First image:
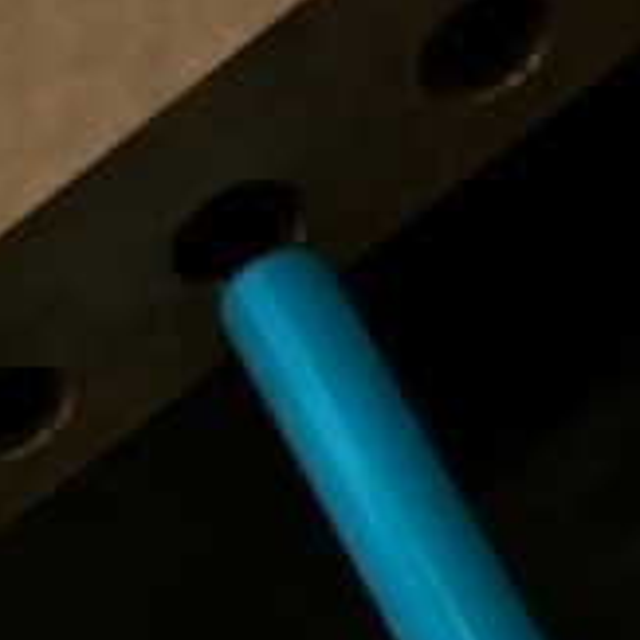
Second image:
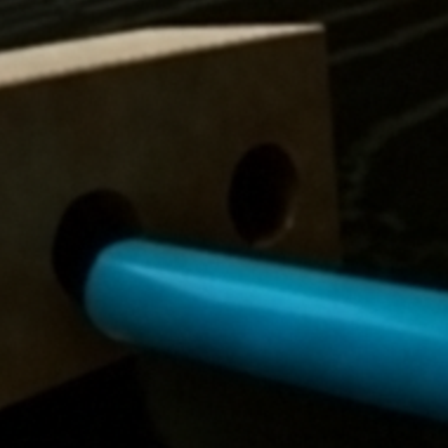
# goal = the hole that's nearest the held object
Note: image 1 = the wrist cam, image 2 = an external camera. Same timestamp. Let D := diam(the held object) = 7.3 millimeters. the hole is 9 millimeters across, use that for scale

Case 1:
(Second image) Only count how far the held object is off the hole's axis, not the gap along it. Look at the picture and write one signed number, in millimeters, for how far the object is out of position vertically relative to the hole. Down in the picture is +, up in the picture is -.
+2.6 mm
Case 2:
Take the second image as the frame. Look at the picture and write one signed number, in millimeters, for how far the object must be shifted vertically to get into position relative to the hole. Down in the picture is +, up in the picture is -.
-2.6 mm
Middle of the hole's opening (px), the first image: (241, 235)
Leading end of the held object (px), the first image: (269, 283)
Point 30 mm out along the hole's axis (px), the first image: (457, 616)
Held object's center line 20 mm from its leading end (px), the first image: (409, 533)
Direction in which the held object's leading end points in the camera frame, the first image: [-0.45, -0.80, 0.40]
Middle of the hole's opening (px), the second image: (100, 248)
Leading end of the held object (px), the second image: (117, 287)
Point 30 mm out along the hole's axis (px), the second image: (432, 306)
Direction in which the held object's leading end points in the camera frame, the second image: [-0.79, -0.08, 0.61]
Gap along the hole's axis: 2.1 mm
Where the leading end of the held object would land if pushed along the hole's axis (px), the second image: (99, 283)
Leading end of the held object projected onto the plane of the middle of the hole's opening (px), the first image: (255, 258)
